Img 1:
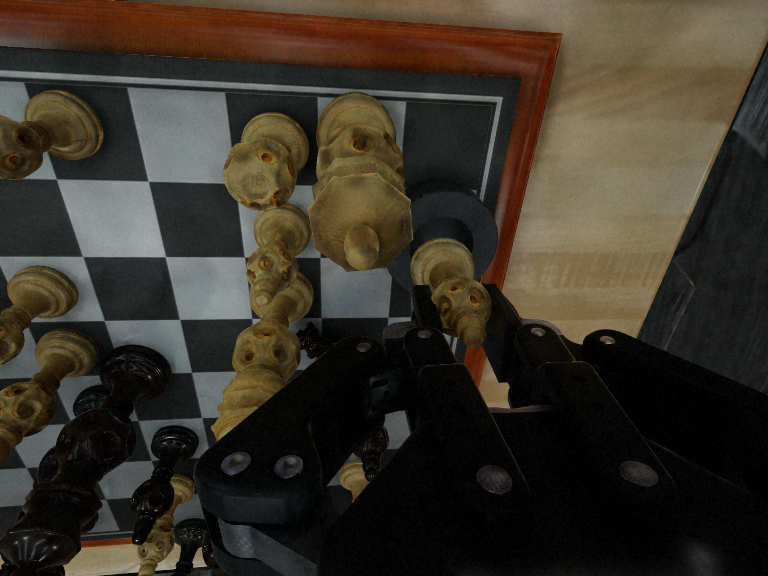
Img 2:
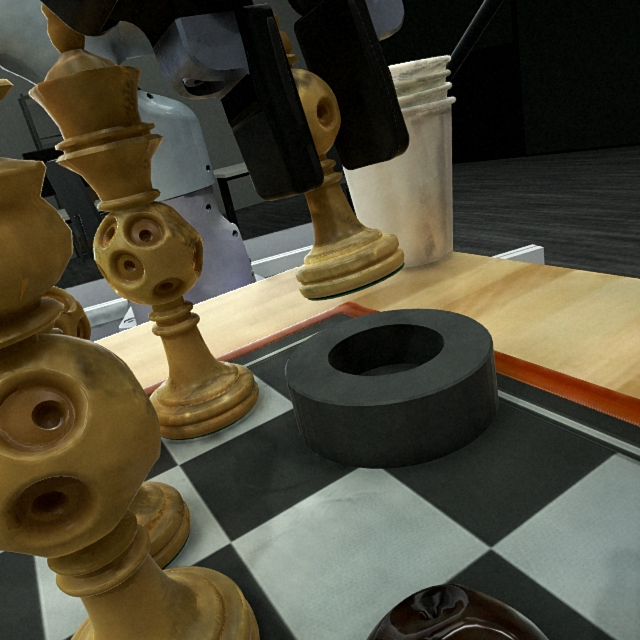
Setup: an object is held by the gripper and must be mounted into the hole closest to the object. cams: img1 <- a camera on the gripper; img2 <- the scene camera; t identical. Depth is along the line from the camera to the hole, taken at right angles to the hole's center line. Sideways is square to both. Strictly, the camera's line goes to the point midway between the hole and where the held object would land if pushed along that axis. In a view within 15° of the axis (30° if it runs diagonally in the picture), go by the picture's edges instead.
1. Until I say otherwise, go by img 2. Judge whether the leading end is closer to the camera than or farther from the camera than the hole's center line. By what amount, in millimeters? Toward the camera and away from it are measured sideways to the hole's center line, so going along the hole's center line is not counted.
1.9 mm closer

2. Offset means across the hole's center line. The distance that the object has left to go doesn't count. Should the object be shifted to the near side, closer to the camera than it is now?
No

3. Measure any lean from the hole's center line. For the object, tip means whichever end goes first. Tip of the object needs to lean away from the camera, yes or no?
Yes

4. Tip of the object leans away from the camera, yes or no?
No

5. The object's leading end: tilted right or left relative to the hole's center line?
Right

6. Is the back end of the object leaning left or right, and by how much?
Left, 8°
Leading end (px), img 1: [441, 266]
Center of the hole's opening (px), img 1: [441, 247]
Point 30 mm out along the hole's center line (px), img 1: [456, 277]
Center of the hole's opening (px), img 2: [384, 348]
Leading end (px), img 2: [353, 280]
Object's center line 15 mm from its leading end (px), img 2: [334, 226]
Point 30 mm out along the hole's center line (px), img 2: [366, 246]
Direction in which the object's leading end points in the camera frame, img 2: [0.34, 0.90, 0.26]
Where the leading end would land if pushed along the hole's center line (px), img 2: [367, 354]
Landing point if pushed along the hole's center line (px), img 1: [431, 245]
